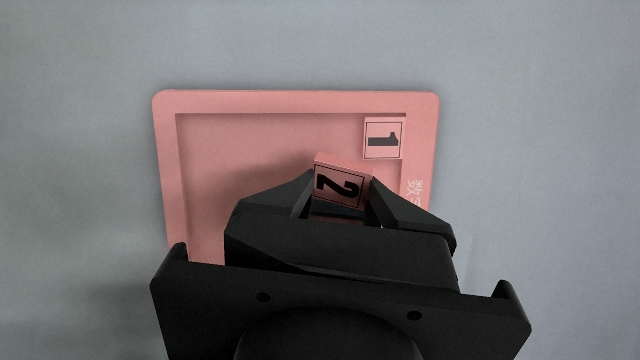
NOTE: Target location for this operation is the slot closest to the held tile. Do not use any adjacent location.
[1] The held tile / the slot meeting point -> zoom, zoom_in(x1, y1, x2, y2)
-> zoom_in(260, 140, 380, 260)
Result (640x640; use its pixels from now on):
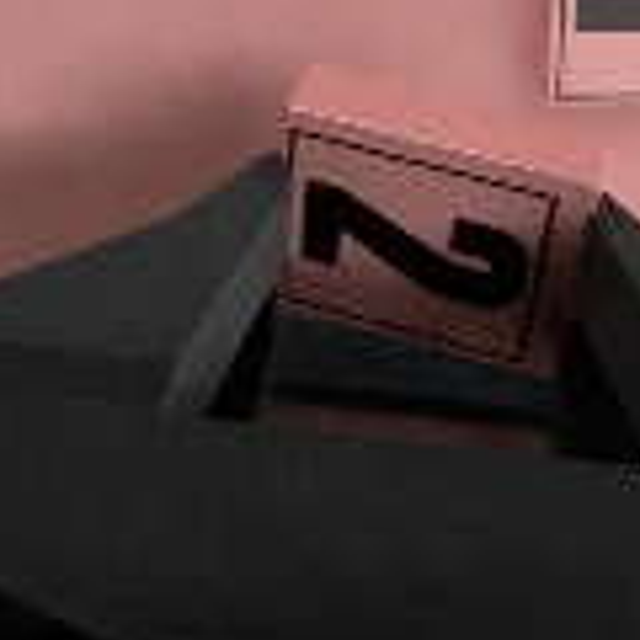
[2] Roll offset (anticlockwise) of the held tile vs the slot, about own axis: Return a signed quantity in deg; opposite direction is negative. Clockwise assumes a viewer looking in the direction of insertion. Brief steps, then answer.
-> Across its leading end, its midline runs from (282, 280) to (558, 356)
Matched to the slot, that would run from (276, 302) to (562, 334)
So it's rolled about 11° clockwise
=> -11
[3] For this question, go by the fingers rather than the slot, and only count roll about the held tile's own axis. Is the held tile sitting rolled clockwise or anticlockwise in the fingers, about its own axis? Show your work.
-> Across its leading end, its midline runs from (282, 280) to (558, 356)
Square in the fingers, that would run from (276, 301) to (562, 334)
So it's rolled about 11° clockwise
=> clockwise
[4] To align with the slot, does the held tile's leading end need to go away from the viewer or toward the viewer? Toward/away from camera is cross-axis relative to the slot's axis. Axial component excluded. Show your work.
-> Leading end at (418, 318), slot at (406, 372)
Gap along the axis ≈ 6.8 mm
Pushed straight in, it lands at (412, 356)
Its miss has a component of 16.2 px away from the viewer
Scale that way ≈ 7.56 px/mm
Offset = 16.2 / 7.56 = 2.1 mm
=> toward
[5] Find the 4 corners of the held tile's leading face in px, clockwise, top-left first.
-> (291, 258), (565, 332), (551, 381), (272, 303)
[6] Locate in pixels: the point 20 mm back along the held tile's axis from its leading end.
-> (438, 192)
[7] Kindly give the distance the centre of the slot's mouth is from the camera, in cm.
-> 20.9 cm
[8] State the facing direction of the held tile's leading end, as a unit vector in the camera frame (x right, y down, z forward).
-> [-0.06, 0.65, 0.76]
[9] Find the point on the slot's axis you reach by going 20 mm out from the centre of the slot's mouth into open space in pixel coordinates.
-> (426, 254)
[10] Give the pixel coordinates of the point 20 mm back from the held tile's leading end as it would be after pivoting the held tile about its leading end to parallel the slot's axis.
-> (440, 193)
